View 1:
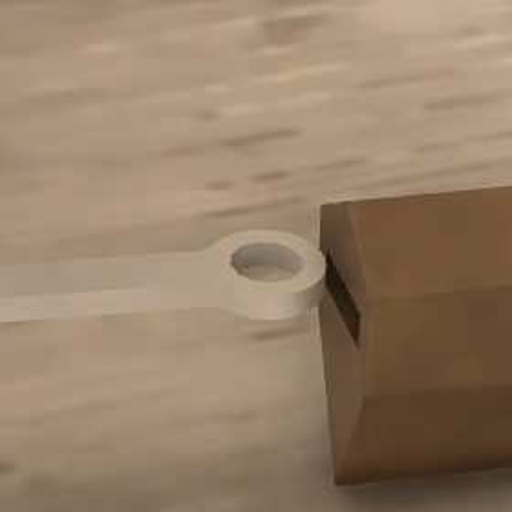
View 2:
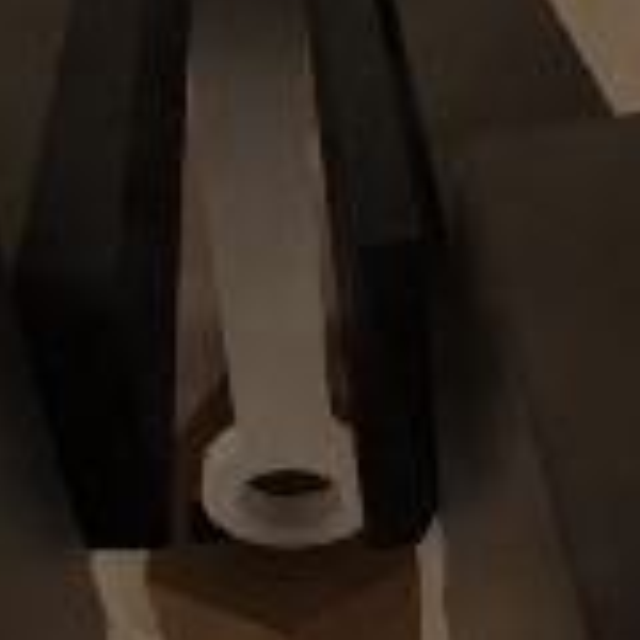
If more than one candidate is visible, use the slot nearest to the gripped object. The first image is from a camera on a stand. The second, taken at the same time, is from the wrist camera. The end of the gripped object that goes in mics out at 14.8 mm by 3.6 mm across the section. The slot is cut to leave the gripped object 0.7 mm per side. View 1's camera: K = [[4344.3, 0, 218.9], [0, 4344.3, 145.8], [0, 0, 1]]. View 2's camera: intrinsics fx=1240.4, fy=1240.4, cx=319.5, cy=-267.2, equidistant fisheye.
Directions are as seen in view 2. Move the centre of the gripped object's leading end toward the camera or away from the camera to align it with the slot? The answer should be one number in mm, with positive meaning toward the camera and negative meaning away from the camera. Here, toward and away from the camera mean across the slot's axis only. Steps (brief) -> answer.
View 2: leading end at [295, 531], slot at [277, 515]
View 1: leading end at [323, 269], slot at [342, 299]
Let g be the gap along the axis, d the offset away from view 2's camera, and s the offset to the right in view 2
s ≈ 1.4 mm
In view 2 it looks -1.6 mm out along the axis: 0.59 g + 0.8 d - 0.01 s = -1.6
In view 1 it looks 2.0 mm out along the axis: 0.97 g + 0.11 d + 0.21 s = 2.0
Solving: g = 2.2 mm, d = -3.6 mm
Answer: -3.6
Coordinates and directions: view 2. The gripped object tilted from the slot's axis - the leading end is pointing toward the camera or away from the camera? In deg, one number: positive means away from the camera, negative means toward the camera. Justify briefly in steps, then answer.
Leading end at [295, 531]
50 mm back along its center line: [248, 87]
If it were straight, that would be at [237, 80]
The difference has a component of 7.7 px toward the camera
At about 8.46 px/mm, that's 7.7 / 8.46 = 0.9 mm
Its rear end leans asin(0.9 / 50) = 1° that way, so its leading end points away from the camera
Answer: 1
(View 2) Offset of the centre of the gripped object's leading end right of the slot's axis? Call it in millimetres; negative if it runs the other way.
1.4
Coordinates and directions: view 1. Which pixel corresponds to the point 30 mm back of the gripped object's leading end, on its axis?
[86, 288]
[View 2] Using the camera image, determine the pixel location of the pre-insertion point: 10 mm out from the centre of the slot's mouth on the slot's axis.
[267, 451]
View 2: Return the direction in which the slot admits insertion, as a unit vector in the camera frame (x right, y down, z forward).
[0.07, 0.95, 0.30]
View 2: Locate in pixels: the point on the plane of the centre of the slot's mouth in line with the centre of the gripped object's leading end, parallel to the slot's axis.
[297, 544]
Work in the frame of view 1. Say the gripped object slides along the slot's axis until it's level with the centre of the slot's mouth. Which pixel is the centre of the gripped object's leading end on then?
[340, 268]
